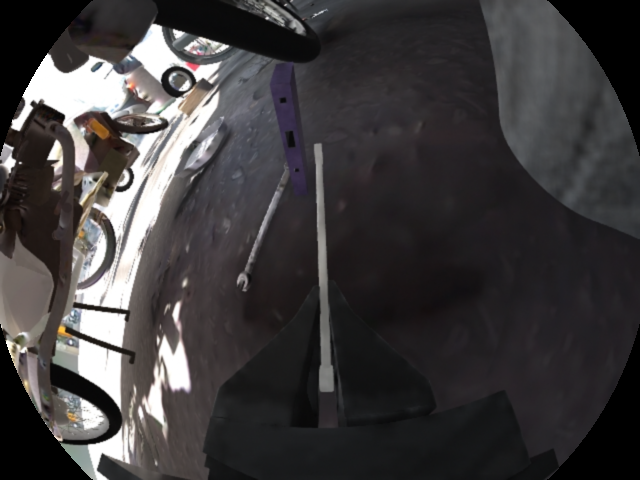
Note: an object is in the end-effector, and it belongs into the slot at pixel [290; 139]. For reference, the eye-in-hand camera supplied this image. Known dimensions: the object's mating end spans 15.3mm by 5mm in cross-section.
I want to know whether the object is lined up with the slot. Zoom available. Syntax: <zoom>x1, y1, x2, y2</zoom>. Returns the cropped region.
<zoom>240, 100, 360, 220</zoom>
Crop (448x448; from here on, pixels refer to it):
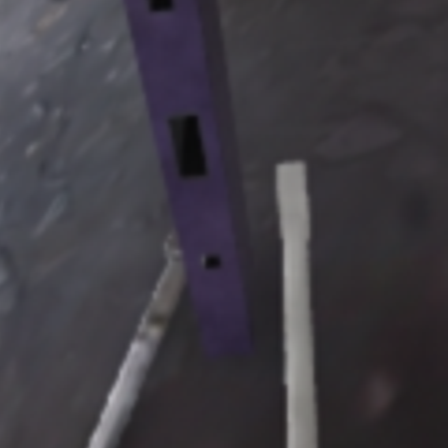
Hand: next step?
Swing the object's back end 2.0 degrees away from the camera, pivoting on its leading end. Move the object 21 mm left and 3 mm towards the camera. Then slide it straight in.
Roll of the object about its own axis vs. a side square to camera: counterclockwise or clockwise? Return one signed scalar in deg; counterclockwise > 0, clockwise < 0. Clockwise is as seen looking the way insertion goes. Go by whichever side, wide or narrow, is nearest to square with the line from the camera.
3.3
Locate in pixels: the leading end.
[292, 177]
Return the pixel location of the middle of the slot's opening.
[188, 147]
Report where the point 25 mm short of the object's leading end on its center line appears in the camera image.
[296, 265]
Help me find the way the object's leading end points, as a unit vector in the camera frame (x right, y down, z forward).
[-0.03, -0.89, 0.46]
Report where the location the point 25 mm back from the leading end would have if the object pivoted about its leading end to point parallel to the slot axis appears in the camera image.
[298, 268]
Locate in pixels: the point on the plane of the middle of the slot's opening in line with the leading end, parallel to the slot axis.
[291, 159]
